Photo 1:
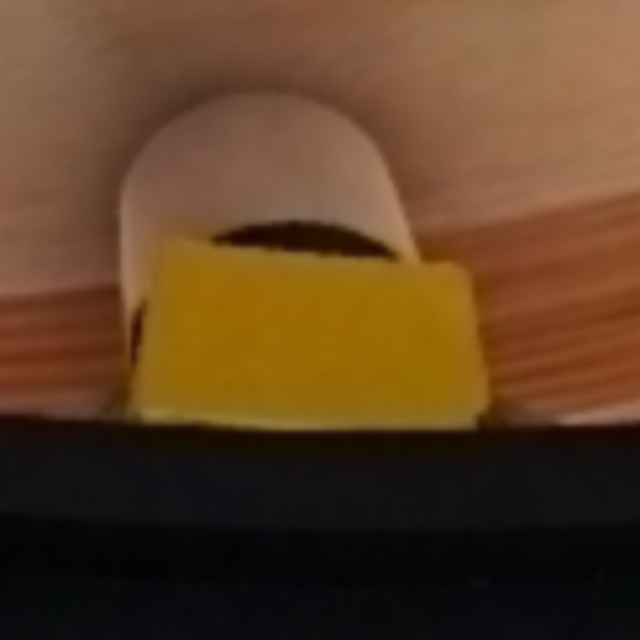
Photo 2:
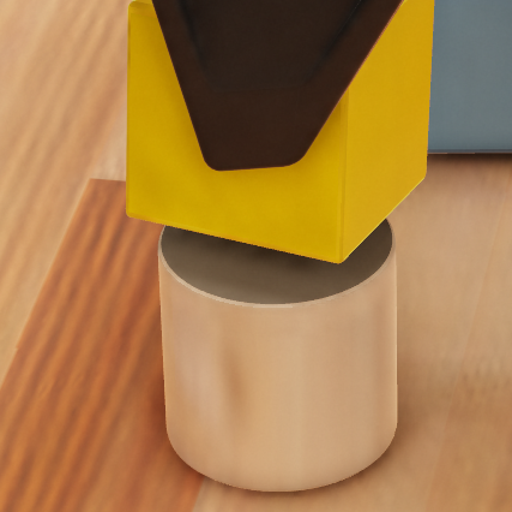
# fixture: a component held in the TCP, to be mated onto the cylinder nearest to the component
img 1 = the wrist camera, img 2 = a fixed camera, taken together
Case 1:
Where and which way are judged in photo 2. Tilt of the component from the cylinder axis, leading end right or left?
Left
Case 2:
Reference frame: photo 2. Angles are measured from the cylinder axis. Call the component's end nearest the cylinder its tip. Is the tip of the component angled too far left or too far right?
Too far left
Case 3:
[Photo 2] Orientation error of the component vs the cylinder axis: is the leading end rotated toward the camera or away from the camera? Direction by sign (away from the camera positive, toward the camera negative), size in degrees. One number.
-6
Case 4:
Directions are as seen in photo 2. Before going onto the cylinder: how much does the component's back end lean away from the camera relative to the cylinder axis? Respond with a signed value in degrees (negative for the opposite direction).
6
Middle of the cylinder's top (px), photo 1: (284, 346)
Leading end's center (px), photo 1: (295, 378)
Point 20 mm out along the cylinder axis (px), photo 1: (308, 464)
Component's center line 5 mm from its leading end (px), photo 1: (295, 407)
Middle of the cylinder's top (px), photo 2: (276, 239)
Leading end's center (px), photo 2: (278, 198)
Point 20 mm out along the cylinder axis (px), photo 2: (273, 104)
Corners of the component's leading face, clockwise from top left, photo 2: (123, 218), (220, 132), (427, 177), (339, 267)
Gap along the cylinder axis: 7 mm
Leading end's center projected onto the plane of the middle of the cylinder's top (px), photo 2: (279, 241)
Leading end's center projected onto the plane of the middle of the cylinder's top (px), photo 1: (288, 342)
